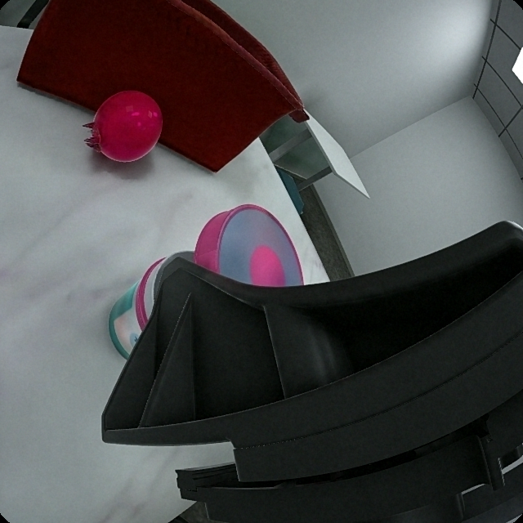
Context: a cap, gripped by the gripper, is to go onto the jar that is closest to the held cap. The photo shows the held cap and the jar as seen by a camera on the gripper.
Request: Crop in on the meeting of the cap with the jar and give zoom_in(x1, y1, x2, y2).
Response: zoom_in(80, 140, 350, 410)
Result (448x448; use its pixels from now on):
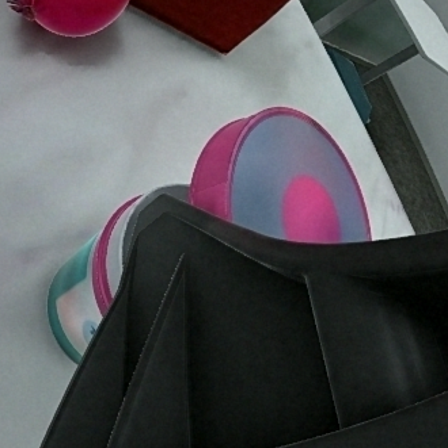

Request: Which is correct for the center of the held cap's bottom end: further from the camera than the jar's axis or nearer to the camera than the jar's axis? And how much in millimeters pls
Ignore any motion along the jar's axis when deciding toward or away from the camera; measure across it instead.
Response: 0.7 mm further

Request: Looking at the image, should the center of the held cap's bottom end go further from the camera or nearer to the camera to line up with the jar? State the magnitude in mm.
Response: 0.7 mm nearer

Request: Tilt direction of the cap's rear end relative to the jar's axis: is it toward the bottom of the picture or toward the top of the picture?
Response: down

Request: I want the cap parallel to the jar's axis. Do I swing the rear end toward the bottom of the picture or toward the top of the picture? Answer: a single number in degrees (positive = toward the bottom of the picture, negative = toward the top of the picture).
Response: -10
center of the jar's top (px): (203, 267)
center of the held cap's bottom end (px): (281, 231)
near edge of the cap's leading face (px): (197, 270)
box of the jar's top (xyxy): [119, 181, 269, 360]
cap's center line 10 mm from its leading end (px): (307, 225)
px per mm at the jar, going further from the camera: 2.0
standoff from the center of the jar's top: 39.5 mm
